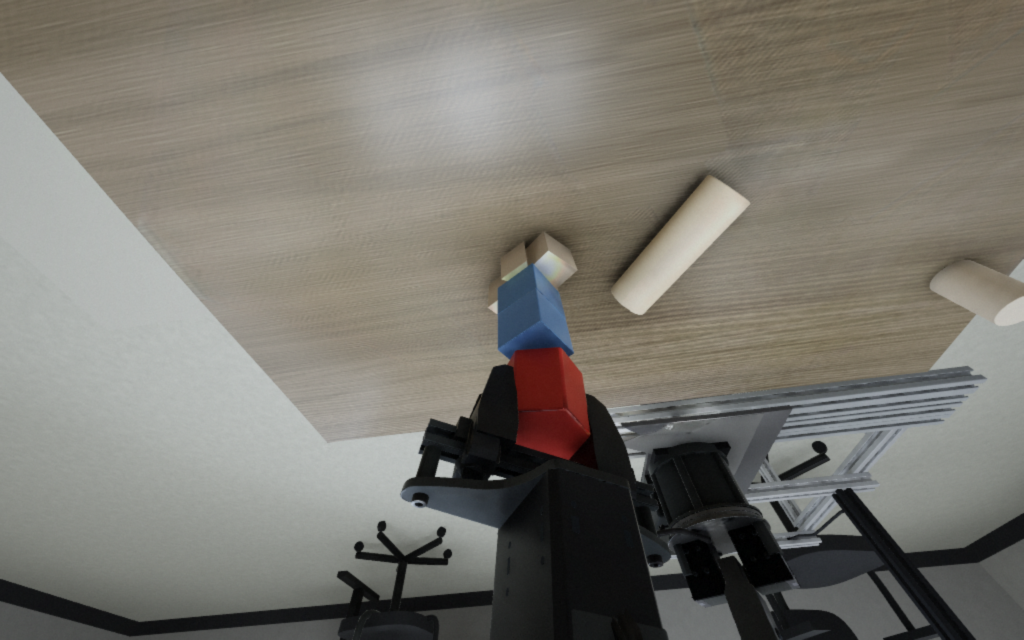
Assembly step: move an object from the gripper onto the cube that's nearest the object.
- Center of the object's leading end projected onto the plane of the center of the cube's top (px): [539, 368]

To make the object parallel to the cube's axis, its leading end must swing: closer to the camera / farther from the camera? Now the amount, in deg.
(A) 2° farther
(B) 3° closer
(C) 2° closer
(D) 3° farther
B

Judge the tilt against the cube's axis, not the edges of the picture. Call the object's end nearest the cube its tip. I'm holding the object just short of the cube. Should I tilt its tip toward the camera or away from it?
Toward the camera.

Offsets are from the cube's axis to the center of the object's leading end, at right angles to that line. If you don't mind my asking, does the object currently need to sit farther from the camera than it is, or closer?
closer

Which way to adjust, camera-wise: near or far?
Near.
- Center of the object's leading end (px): [540, 375]
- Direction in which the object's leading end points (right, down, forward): [0.06, -0.57, 0.82]

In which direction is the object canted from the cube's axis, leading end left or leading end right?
Right

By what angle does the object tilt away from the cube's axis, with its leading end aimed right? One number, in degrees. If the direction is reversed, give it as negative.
5
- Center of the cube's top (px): [536, 352]
